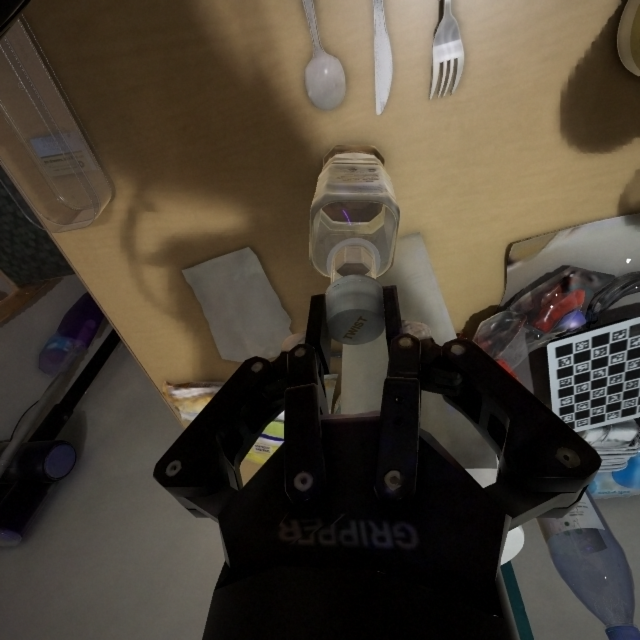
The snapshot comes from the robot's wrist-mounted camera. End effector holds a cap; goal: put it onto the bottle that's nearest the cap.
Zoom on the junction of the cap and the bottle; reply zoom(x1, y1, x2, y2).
zoom(310, 250, 420, 360)
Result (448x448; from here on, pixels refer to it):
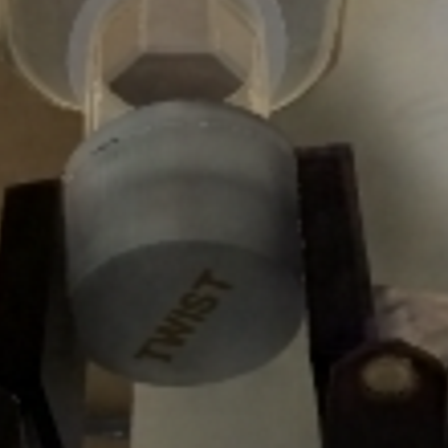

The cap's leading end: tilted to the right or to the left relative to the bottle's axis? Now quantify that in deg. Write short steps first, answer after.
Leading end at (180, 188)
20 mm back along its center line: (185, 308)
If it were straight, that would be at (180, 280)
The difference has a component of 4.2 px to the right
At about 8.38 px/mm, that's 4.2 / 8.38 = 0.5 mm
Its back end leans asin(0.5 / 20) = 1° that way, so its leading end points to the left
Answer: 1° left

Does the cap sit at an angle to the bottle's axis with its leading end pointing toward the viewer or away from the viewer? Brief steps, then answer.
If it were straight, the cap would be seen about 33° from end-on
It's seen about 46° from end-on
Its back end leans 46 - 33 = 13° away from the viewer, so its leading end points toward the viewer
Answer: Toward

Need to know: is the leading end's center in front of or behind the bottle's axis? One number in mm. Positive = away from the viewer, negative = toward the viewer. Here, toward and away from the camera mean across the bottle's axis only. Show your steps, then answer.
Leading end at (180, 188), bottle at (176, 127)
Gap along the axis ≈ 11.6 mm
Pushed straight on, it lands at (180, 142)
Its miss has a component of 15.0 px away from the viewer
Scale that way ≈ 6.37 px/mm
Offset = 15.0 / 6.37 = 2.4 mm
Answer: 2.4

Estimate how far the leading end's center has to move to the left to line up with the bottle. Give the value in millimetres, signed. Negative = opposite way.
0.5
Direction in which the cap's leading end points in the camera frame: [0.03, -0.77, 0.64]
